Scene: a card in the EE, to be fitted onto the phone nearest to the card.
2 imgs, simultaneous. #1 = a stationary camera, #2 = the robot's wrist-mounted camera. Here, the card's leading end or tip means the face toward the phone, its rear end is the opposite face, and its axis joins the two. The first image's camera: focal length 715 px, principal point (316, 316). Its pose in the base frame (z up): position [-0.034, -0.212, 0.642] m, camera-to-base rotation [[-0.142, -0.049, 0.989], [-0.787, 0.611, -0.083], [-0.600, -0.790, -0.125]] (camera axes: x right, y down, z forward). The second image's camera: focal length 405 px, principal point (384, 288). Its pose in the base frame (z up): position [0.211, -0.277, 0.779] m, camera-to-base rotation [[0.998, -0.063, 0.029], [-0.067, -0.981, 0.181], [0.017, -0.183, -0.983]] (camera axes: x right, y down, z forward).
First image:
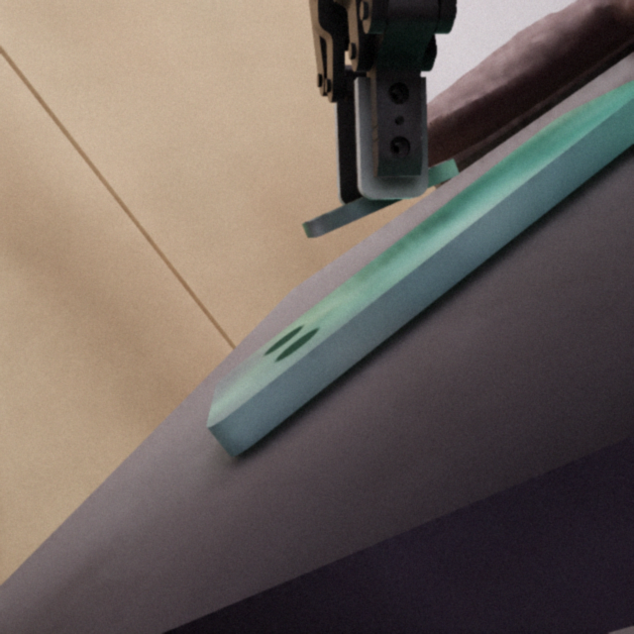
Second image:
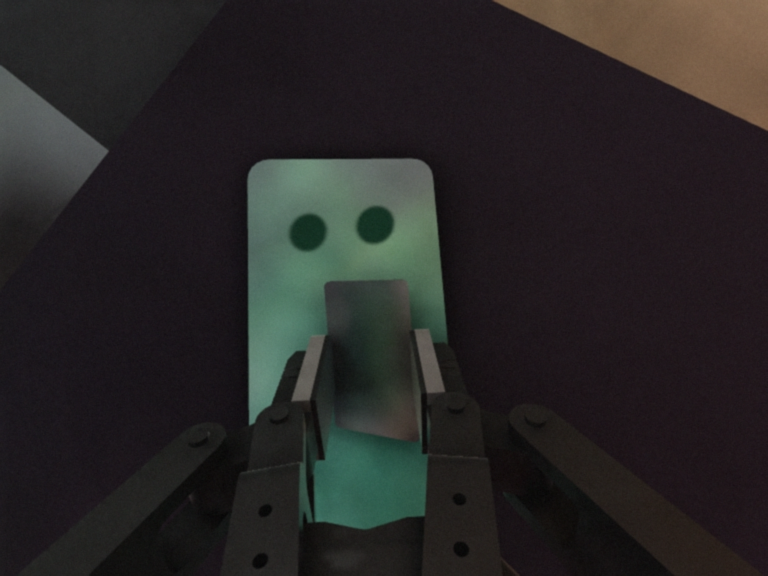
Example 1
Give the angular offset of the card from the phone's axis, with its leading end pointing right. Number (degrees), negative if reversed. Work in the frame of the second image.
2

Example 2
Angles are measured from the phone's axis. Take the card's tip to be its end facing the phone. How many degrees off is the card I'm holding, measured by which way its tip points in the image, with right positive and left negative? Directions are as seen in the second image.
2°

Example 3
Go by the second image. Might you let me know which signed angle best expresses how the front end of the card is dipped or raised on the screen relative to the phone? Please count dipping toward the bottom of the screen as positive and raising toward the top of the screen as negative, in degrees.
-13°

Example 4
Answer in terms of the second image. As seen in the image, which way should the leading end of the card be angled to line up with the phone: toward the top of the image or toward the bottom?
bottom

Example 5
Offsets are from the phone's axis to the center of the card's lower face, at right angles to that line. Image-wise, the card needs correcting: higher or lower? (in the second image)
Higher
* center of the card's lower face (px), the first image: (387, 204)
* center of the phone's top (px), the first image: (417, 242)
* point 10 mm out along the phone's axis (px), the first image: (399, 218)
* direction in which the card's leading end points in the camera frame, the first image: [0.40, 0.91, 0.15]
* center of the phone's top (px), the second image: (349, 356)
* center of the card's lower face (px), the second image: (372, 359)
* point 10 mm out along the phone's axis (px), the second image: (347, 355)
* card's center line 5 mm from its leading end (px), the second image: (372, 362)
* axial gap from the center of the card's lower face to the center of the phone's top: 15.7 mm
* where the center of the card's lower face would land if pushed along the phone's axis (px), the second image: (373, 359)
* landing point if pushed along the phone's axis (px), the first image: (414, 240)

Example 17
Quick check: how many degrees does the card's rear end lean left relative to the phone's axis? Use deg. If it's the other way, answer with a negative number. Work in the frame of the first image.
-14
